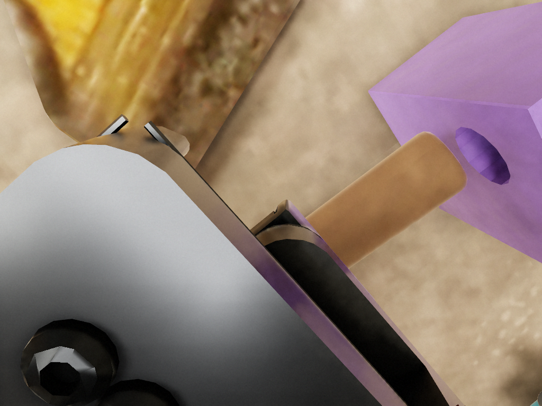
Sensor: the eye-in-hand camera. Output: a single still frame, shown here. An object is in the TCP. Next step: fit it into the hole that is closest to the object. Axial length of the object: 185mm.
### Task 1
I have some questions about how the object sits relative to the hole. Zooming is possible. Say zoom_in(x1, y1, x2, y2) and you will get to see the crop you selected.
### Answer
zoom_in(262, 0, 542, 280)
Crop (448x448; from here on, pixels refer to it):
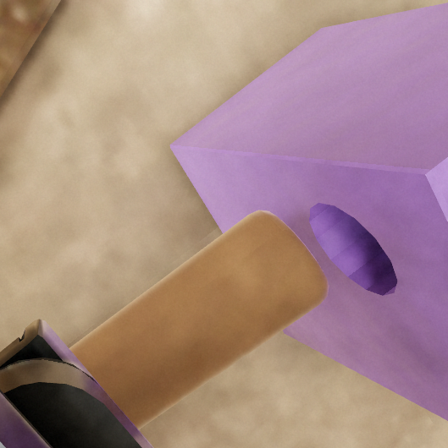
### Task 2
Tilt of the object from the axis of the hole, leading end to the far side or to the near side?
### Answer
near side
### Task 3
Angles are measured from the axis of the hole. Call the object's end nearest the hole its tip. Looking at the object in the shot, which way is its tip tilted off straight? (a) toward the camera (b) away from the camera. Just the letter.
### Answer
a
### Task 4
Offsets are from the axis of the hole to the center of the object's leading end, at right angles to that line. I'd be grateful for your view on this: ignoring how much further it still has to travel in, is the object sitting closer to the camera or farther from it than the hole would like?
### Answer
closer
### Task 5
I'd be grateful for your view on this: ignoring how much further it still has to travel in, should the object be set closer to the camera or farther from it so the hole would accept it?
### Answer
farther
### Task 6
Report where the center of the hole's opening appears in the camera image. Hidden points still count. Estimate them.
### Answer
(350, 249)
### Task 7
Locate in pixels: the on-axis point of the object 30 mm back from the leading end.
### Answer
(150, 352)
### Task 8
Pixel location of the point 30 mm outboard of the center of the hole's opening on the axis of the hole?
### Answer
(211, 355)
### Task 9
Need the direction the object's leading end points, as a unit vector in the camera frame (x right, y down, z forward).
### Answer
[0.78, -0.59, -0.22]
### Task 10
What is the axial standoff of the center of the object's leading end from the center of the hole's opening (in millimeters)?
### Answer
8.6 mm
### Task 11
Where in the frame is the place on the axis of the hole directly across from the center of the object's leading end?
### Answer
(310, 280)
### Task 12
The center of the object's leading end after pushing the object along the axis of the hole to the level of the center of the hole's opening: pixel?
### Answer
(341, 215)
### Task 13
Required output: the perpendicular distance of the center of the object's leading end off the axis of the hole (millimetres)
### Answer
8.4 mm
